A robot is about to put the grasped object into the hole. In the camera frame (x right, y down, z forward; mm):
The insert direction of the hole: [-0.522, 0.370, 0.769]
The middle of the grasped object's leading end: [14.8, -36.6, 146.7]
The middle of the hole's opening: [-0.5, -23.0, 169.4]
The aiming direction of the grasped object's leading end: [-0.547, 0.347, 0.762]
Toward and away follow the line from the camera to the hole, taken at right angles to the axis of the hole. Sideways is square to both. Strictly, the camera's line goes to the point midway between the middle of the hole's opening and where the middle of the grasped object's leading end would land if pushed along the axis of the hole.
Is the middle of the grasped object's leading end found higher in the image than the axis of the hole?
yes

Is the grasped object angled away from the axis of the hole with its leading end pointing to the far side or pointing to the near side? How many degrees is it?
0°

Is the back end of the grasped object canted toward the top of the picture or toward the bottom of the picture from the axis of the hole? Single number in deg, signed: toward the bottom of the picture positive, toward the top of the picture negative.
+2
